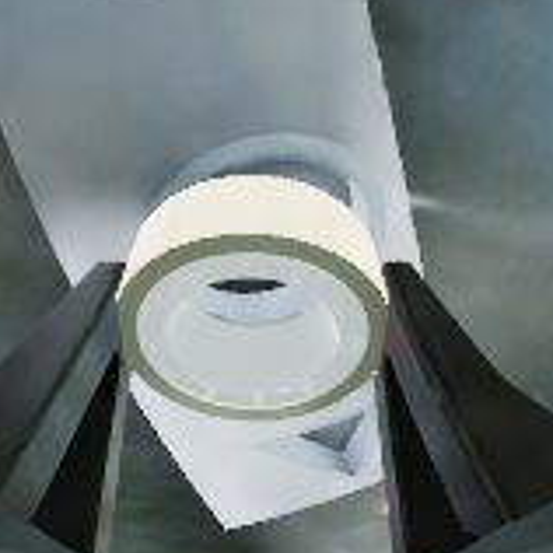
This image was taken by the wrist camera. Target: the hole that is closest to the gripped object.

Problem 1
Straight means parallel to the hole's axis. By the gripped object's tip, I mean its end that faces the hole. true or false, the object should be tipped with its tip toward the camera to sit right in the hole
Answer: true
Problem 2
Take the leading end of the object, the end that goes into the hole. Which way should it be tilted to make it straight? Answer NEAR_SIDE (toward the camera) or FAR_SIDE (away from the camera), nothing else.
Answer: NEAR_SIDE
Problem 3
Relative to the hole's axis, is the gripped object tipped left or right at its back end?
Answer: Left
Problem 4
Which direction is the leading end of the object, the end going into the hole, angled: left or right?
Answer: right
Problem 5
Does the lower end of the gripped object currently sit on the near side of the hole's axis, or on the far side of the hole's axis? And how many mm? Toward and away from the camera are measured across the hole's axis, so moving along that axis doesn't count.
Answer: Near side, 8.3 mm
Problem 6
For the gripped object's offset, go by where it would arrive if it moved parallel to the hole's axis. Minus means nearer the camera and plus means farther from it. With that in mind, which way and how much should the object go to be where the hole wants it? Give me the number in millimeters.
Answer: +8.3 mm
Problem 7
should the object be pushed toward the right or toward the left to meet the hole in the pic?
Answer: toward the right
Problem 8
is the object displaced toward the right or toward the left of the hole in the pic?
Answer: toward the left
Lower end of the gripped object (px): (254, 276)
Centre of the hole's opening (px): (269, 244)
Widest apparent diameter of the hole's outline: 209 px
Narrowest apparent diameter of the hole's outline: 161 px
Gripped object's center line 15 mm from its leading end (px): (252, 331)
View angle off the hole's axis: 37°
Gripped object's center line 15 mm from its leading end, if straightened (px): (275, 329)
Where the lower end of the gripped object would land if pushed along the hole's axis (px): (234, 222)
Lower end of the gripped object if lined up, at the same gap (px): (294, 297)
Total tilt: 13°
